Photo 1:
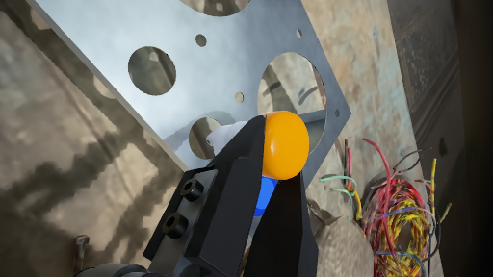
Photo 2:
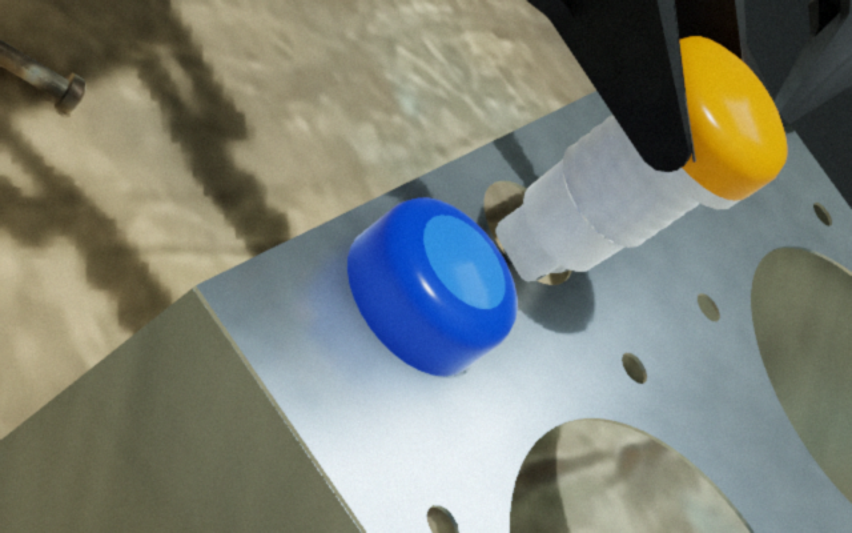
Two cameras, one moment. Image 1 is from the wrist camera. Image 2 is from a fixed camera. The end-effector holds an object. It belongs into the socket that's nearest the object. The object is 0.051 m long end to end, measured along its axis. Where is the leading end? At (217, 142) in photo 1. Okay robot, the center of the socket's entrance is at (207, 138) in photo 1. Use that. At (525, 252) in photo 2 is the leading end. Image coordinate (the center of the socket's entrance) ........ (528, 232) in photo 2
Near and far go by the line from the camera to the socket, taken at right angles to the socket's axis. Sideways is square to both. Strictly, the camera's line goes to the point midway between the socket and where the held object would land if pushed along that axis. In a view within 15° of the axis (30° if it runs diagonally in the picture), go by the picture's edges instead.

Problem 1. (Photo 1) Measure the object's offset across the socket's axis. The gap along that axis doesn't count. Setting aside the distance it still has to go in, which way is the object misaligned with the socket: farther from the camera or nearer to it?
Farther

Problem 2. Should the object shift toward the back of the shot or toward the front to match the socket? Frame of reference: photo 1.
Toward the front

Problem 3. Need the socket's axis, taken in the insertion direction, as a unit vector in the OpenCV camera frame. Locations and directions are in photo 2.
[-0.65, 0.51, 0.57]

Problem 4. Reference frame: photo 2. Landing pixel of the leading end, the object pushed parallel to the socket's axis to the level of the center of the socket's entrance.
(523, 253)

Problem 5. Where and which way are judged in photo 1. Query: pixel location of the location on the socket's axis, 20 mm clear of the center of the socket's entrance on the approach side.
(231, 139)

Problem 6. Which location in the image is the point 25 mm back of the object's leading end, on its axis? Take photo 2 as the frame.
(628, 178)

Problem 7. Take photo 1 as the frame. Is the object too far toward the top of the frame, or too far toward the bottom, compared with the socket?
Too far toward the bottom

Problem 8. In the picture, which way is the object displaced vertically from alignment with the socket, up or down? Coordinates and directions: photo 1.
Down

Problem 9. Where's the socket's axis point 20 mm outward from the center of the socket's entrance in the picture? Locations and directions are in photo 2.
(608, 171)

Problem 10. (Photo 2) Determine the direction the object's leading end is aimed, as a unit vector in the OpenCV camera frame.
[-0.66, 0.49, 0.57]

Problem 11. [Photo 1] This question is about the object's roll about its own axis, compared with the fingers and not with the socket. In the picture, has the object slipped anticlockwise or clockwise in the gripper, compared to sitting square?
clockwise

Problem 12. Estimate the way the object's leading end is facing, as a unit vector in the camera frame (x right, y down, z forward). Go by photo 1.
[-0.66, -0.01, 0.75]

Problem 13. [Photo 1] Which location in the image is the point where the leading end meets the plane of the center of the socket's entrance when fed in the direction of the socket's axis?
(217, 142)

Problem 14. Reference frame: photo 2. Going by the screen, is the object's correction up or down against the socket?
The correction is up on the screen.

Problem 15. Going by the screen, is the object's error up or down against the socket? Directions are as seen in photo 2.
The error is down on the screen.
